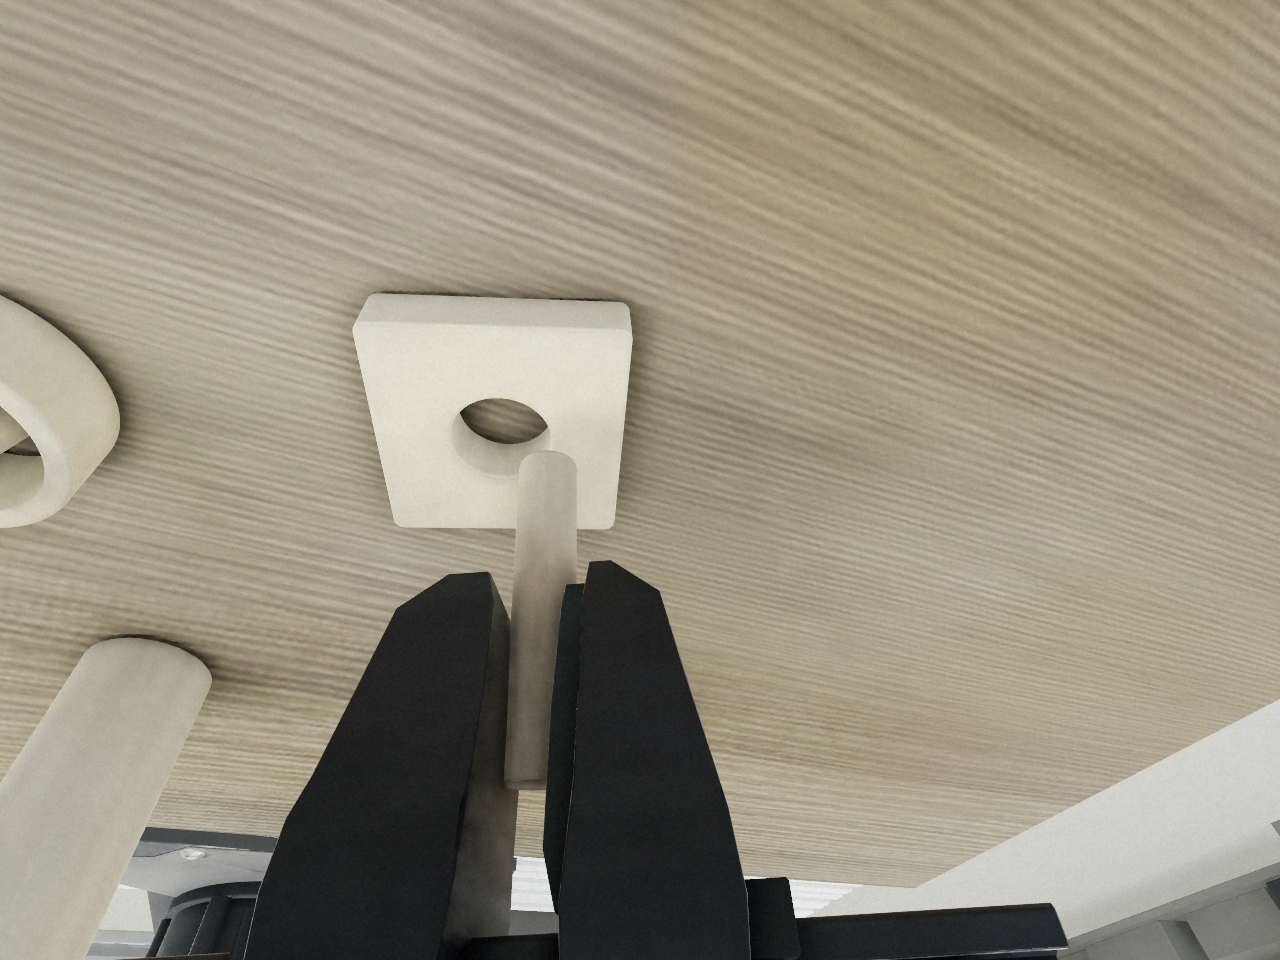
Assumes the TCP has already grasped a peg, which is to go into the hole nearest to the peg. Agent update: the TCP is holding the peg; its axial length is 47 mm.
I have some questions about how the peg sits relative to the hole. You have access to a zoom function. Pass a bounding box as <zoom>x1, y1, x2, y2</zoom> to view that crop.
<zoom>380, 210, 830, 660</zoom>
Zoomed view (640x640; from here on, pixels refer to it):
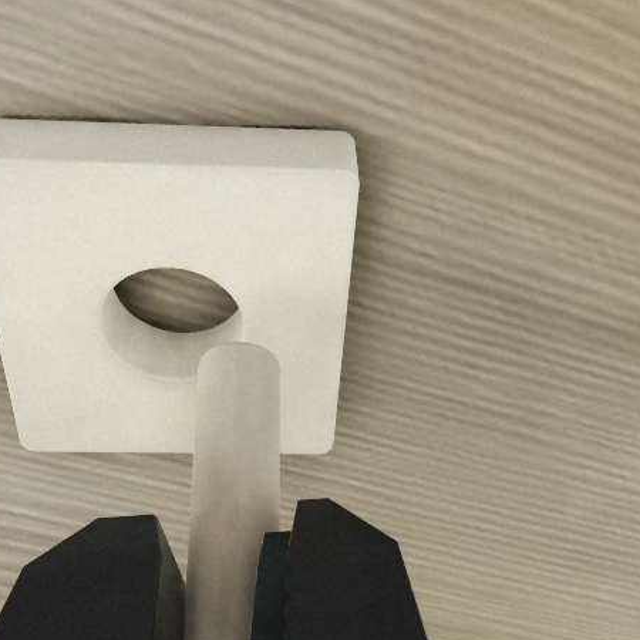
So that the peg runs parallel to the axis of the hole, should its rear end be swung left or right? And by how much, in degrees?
Left, 2.4°
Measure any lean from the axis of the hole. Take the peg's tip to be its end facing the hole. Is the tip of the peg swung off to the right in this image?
No.
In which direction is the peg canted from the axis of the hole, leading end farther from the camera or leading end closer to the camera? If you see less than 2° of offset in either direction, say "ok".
Closer
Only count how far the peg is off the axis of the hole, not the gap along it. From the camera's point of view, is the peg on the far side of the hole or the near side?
The near side
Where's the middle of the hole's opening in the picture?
(172, 328)
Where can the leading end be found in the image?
(239, 362)
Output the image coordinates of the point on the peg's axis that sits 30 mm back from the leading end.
(232, 626)
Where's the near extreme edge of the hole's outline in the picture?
(176, 270)
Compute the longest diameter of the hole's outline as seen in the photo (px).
145 px
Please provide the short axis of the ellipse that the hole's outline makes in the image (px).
110 px
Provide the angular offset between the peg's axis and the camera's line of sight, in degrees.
55.7°
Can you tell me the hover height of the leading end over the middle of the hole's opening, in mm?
12.9 mm
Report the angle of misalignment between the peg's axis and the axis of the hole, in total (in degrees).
15.1°
